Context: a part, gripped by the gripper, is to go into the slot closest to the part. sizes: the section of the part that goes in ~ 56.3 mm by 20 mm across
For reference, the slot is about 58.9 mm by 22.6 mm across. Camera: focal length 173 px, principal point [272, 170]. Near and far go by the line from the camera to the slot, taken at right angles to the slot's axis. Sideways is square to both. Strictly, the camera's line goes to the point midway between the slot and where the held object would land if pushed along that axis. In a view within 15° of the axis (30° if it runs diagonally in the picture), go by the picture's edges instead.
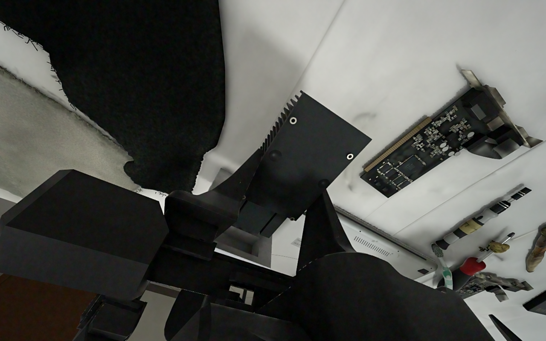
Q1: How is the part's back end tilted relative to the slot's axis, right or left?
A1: Left

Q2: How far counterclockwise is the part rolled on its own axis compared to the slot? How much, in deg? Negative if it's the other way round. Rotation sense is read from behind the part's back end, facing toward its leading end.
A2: 1

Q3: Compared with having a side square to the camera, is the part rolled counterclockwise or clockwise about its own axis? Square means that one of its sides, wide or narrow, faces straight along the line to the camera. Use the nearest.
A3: Counterclockwise

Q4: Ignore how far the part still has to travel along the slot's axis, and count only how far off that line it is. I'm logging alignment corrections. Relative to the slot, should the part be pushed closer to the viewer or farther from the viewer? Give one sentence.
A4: It should be pushed closer to the viewer.

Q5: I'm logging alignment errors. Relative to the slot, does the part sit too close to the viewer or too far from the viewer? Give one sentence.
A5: It sits too far from the viewer.

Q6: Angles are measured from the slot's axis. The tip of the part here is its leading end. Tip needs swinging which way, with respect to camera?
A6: Away from the camera.

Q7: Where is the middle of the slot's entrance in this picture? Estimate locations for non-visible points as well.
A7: [234, 237]

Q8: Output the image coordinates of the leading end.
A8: [246, 222]

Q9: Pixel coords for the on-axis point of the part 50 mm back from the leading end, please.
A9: [269, 190]

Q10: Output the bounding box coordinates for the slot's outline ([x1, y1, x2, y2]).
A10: [204, 217, 260, 257]

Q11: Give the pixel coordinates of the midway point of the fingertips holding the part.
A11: [287, 167]

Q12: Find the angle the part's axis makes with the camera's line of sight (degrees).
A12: 46°

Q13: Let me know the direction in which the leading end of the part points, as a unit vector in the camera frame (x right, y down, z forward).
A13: [-0.51, 0.74, 0.44]

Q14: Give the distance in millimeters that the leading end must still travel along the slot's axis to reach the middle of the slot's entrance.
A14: 10.9 mm

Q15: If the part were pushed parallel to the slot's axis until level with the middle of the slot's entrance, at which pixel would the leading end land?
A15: [242, 227]
